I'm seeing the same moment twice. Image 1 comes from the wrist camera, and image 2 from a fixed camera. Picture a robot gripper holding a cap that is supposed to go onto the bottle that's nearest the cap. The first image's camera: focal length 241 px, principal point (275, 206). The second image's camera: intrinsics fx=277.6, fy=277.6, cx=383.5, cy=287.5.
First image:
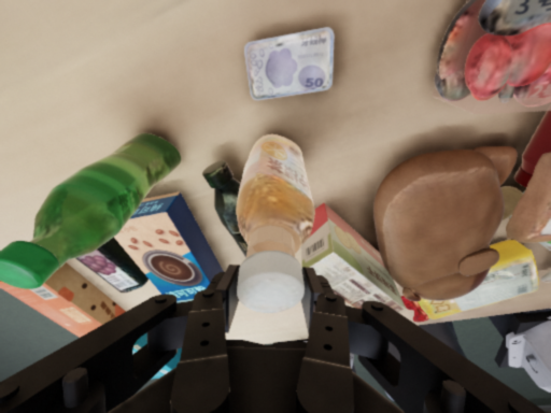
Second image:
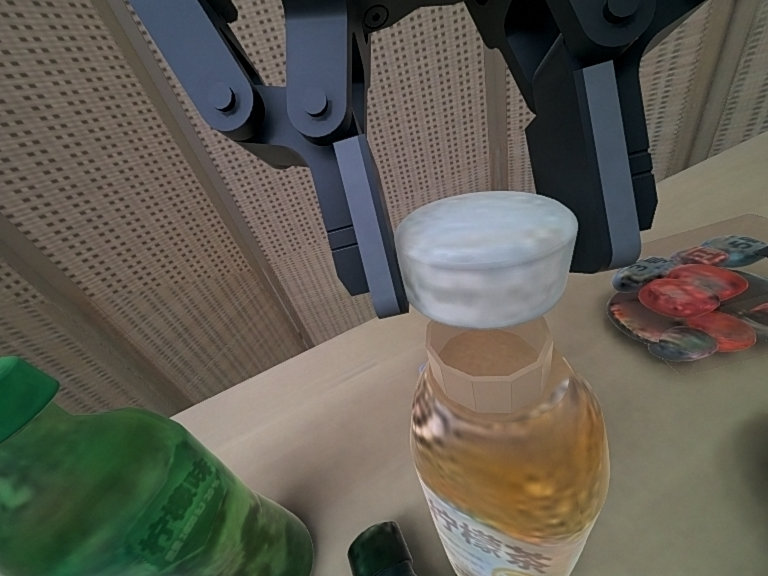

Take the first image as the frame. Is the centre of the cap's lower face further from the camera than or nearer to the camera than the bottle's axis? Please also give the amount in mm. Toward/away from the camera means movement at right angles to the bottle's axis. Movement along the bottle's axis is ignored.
Nearer, 3.6 mm
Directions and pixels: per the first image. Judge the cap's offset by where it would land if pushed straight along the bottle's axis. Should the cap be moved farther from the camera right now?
Yes
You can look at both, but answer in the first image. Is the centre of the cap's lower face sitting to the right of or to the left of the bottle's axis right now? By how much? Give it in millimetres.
Right, 0.5 mm
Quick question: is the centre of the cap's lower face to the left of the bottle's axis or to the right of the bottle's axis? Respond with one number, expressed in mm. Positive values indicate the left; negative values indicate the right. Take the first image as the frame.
-0.5
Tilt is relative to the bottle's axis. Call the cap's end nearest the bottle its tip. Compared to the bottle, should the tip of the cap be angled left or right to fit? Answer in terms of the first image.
Right.
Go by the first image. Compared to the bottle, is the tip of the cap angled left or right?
Left.
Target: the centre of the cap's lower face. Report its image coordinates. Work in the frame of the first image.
(270, 271)
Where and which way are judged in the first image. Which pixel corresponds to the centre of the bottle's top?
(270, 256)
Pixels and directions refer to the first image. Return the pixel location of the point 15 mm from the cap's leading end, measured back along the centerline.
(270, 292)
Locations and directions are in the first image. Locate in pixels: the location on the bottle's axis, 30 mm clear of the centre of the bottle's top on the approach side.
(267, 295)
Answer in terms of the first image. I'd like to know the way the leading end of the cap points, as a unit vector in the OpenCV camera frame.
[-0.04, -0.59, 0.81]
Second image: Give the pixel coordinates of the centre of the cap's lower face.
(477, 279)
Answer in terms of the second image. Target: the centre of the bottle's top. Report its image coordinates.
(483, 331)
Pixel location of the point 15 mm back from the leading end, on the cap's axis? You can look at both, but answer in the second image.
(476, 225)
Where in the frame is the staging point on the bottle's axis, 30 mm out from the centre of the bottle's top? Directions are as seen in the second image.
(472, 234)
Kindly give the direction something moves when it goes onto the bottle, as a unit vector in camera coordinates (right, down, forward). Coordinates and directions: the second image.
[0.27, 0.80, 0.53]
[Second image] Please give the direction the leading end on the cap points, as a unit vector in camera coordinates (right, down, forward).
[0.19, 0.81, 0.55]
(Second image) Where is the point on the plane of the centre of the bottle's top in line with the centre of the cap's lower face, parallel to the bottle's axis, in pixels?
(481, 322)
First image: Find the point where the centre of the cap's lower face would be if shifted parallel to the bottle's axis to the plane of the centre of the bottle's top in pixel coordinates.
(271, 253)
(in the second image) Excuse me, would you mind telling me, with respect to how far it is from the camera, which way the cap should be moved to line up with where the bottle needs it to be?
Nearer the camera
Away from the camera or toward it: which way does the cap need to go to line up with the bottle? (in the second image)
toward
